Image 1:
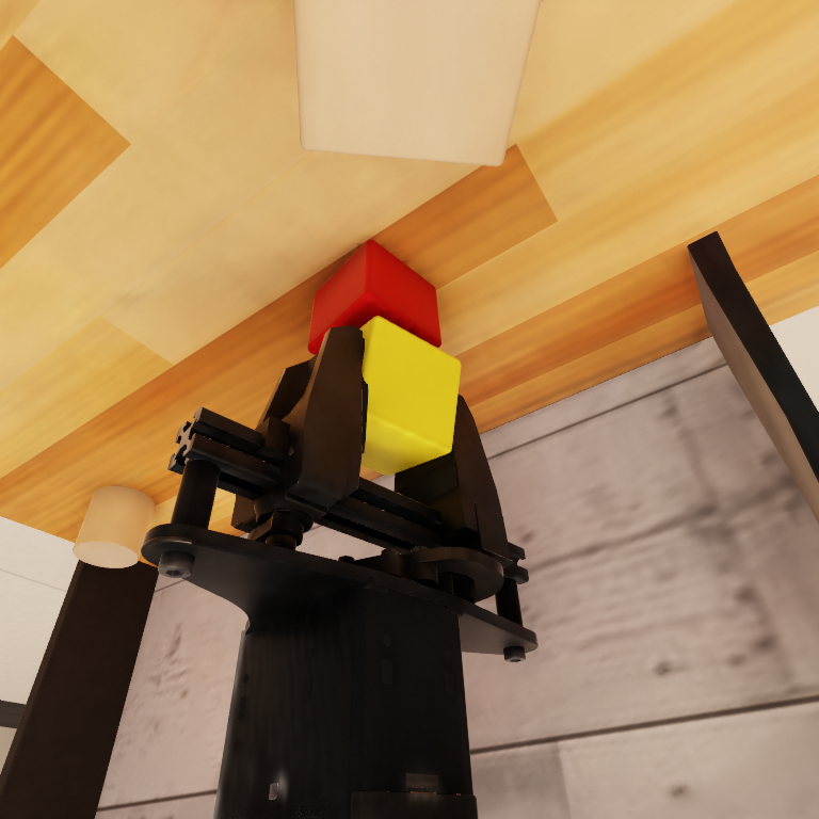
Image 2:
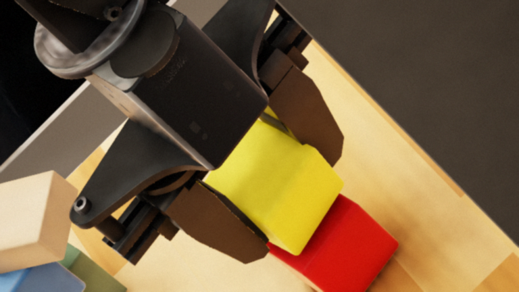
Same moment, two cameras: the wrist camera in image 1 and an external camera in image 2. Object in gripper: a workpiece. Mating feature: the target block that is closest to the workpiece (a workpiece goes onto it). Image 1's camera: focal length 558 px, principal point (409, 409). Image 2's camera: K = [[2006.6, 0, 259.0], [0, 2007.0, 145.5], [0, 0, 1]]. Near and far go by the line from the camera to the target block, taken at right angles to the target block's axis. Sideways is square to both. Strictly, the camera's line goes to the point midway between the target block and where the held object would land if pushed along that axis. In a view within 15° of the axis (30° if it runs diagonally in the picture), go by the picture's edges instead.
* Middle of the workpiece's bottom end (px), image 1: (391, 357)

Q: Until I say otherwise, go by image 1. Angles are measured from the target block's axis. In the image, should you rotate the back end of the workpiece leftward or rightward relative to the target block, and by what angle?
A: Rightward, 9°

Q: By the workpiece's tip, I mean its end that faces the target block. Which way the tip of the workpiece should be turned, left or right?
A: It should be turned to the left.
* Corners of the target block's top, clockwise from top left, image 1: (305, 352), (368, 294), (444, 346), (379, 395)
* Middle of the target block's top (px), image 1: (374, 349)

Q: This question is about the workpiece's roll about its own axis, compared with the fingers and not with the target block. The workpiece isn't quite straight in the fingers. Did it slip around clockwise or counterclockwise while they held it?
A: It slipped around counterclockwise, 6 degrees.

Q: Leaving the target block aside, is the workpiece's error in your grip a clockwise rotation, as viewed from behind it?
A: No
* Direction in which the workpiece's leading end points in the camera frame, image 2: [0.37, 0.42, 0.83]
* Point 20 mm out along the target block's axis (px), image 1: (374, 399)
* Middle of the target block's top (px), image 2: (304, 222)
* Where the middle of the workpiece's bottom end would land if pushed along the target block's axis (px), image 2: (299, 212)
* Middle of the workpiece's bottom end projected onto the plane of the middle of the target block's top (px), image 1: (391, 343)
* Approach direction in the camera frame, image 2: [0.56, 0.52, 0.65]
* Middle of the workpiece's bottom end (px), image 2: (289, 203)

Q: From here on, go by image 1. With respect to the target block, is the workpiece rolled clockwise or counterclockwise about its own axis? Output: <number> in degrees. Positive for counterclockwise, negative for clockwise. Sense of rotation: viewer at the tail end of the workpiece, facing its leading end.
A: 6

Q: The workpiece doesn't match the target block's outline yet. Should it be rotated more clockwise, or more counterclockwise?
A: It should be rotated more clockwise.

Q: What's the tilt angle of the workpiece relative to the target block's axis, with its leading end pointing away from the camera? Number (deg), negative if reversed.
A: -13

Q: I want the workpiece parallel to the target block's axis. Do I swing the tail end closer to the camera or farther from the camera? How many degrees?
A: Closer, 13°
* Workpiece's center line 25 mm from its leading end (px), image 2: (261, 173)
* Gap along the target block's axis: 6 mm
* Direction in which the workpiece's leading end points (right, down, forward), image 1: [0.13, -0.88, 0.46]

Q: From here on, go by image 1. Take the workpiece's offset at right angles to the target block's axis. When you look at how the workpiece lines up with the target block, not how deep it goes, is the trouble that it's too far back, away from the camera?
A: No
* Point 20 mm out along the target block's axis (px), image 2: (271, 192)
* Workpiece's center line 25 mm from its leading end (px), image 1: (377, 434)

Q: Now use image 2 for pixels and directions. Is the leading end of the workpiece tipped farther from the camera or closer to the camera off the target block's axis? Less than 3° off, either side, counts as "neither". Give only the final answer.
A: Farther

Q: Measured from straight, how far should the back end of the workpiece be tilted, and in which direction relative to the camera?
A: 15°, away from the camera
